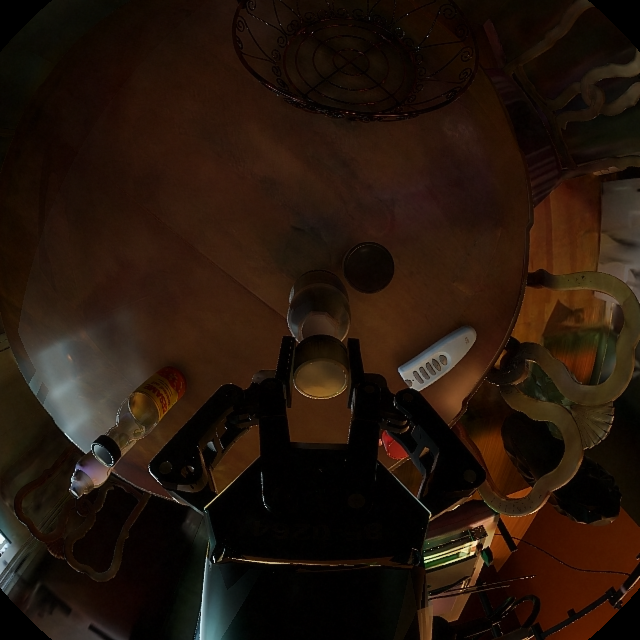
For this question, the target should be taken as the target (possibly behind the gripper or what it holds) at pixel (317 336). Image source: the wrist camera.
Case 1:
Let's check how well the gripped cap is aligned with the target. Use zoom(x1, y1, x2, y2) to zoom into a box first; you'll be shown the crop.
zoom(270, 290, 370, 390)
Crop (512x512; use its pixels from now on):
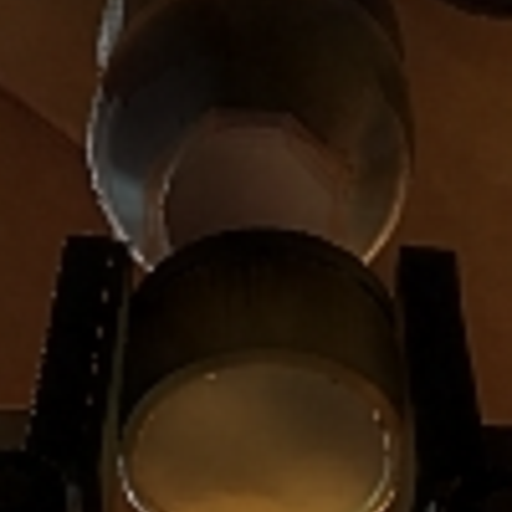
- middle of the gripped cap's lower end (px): (260, 342)
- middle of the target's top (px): (244, 238)
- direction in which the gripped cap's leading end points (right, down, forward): [-0.01, -0.54, 0.84]
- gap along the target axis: 17.5 mm
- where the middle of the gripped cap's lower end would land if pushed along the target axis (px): (259, 293)
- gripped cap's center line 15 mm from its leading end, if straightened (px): (260, 392)
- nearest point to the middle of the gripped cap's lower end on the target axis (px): (243, 282)

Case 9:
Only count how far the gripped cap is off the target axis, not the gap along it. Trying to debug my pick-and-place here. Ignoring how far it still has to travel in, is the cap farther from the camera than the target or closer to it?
Farther

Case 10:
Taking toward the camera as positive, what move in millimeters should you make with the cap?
7.5 mm

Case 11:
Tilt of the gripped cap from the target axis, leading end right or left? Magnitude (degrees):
1 deg left

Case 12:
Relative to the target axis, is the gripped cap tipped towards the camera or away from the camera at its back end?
away
